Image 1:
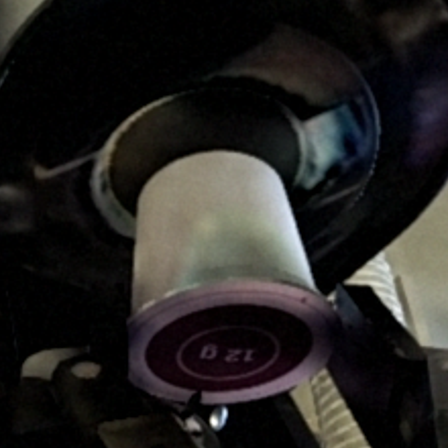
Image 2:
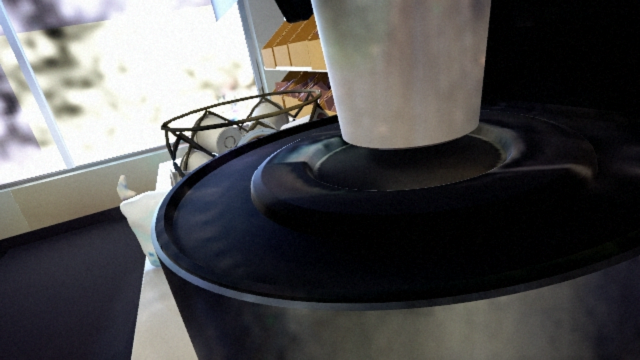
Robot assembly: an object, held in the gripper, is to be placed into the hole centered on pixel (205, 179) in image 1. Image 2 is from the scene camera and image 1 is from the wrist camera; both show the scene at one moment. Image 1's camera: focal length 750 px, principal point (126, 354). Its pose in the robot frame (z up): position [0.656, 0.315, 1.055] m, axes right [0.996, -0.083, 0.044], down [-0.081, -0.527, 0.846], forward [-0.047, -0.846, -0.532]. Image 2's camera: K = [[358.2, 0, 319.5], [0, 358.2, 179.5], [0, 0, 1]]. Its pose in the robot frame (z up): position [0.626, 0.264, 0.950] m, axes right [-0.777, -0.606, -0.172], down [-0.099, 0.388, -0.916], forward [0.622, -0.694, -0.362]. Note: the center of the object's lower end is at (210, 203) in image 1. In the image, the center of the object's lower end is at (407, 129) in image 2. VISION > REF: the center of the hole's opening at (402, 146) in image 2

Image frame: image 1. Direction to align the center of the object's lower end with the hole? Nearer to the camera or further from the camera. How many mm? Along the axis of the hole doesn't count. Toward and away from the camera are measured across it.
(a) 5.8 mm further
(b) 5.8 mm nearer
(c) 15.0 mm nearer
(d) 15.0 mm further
b

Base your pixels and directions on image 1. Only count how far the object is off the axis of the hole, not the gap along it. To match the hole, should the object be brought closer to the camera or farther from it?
Closer
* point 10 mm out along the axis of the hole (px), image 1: (209, 209)
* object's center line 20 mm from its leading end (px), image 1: (217, 266)
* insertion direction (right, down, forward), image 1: [-0.04, -0.85, 0.53]
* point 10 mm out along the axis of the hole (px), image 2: (399, 110)
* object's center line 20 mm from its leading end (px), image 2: (402, 56)
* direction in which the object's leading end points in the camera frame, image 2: [0.16, 0.92, 0.36]
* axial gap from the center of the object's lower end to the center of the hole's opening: 2.9 mm
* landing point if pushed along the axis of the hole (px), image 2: (408, 139)
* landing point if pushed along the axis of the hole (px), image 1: (208, 195)

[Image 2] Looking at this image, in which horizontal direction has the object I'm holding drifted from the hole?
To the right.
